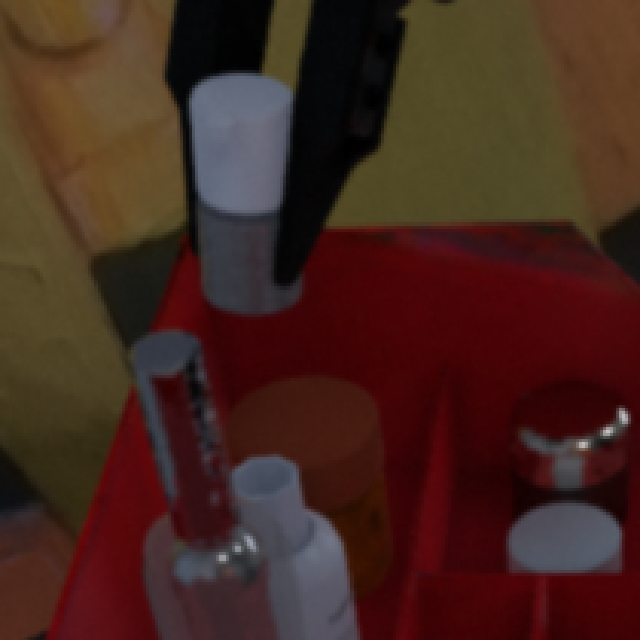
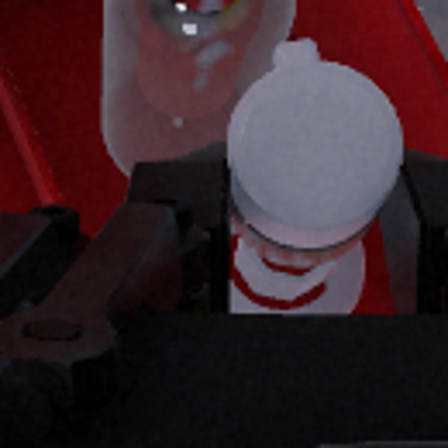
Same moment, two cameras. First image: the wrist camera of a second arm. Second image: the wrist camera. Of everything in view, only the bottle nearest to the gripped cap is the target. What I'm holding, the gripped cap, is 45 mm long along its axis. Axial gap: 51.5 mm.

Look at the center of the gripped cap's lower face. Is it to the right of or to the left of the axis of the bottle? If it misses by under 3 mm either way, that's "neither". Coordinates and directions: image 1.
Right

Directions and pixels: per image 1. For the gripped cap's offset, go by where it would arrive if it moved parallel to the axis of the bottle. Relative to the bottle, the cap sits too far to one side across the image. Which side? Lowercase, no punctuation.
right

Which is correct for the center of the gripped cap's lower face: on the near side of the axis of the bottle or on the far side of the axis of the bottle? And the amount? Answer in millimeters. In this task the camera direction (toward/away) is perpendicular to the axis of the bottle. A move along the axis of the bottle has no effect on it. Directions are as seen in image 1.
0 mm

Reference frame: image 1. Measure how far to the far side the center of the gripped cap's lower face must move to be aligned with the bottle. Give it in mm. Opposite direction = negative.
0

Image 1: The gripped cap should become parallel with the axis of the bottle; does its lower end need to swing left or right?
Right

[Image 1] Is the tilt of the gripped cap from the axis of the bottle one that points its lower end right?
No

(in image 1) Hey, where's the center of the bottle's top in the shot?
(262,477)

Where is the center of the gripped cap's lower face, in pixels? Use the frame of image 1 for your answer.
(253,291)

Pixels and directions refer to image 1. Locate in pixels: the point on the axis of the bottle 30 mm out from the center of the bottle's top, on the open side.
(242,377)

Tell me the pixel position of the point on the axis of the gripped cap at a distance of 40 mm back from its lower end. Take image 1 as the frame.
(243,116)

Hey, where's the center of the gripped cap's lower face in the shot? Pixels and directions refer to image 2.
(300,193)

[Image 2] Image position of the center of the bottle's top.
(292,235)

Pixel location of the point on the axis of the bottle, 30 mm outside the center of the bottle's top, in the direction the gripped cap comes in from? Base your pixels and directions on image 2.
(313,197)

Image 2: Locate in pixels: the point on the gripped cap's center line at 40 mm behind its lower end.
(314,149)

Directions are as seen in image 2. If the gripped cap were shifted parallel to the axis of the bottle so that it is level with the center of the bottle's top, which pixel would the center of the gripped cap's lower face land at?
(266,258)

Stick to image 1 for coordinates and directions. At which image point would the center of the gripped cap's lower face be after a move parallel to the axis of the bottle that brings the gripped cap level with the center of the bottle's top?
(287,472)
